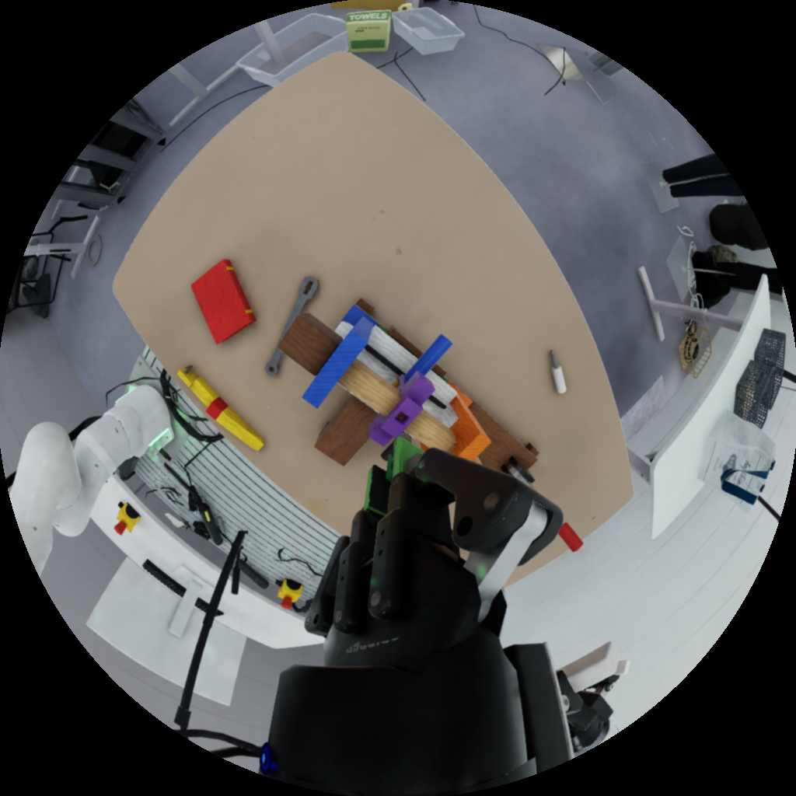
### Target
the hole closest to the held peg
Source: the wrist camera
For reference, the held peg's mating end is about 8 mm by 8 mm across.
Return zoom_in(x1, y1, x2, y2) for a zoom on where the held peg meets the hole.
zoom_in(350, 370, 450, 470)
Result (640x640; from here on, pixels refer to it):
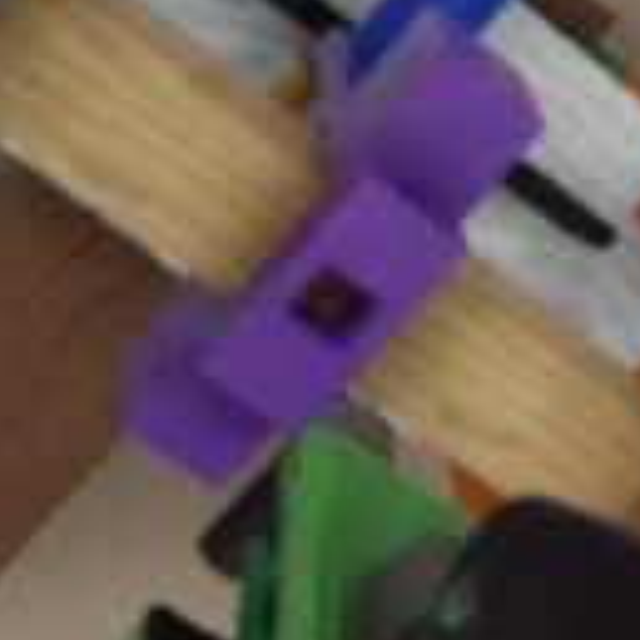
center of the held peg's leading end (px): (347, 418)
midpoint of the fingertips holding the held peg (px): (309, 574)
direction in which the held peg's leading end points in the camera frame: [0.03, -0.38, 0.92]
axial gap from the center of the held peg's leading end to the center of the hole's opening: 30 mm
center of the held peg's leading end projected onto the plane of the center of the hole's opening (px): (331, 308)
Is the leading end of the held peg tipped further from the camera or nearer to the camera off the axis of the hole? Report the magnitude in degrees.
Unclear from this view: probably between 33° nearer and 7° further. I'd look again from closer, or from another side.
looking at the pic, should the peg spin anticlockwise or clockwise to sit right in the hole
anticlockwise
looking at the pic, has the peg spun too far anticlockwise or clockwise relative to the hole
clockwise
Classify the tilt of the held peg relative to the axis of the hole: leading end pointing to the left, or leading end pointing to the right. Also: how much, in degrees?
Hard to tell from this view: somewhere between 13° left and 22° right. I'd look again from closer, or from another side.
